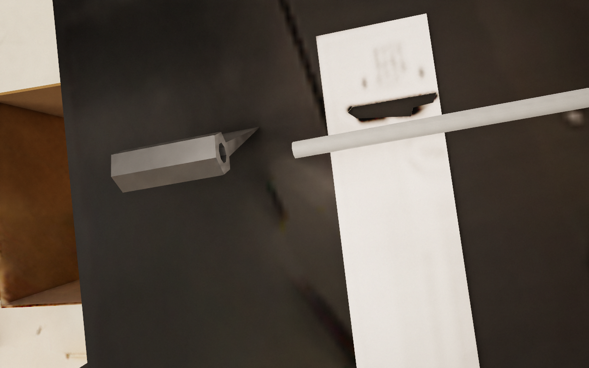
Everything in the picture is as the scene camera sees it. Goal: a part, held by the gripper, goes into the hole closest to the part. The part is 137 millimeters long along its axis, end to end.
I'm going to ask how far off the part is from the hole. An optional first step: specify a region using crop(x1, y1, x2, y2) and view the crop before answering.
crop(170, 80, 420, 330)
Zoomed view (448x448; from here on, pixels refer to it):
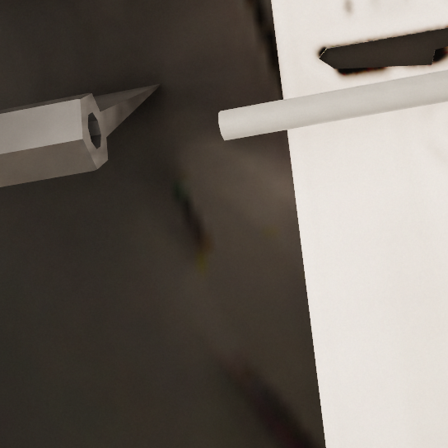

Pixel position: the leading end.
(222, 125)

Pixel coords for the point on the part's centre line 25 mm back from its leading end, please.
(389, 95)

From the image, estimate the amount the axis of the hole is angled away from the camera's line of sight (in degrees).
72°

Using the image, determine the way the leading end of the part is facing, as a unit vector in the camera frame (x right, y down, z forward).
[-0.96, 0.15, 0.23]

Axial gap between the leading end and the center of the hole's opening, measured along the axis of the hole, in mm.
22.8 mm

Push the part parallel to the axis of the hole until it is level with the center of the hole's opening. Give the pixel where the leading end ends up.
(79, 151)

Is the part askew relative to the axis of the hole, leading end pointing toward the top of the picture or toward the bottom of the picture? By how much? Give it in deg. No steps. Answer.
0°

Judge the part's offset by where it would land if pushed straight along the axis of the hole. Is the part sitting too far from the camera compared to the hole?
No

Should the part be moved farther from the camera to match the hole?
Yes

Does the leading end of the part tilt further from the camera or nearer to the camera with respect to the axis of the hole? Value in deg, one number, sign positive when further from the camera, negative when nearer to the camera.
4
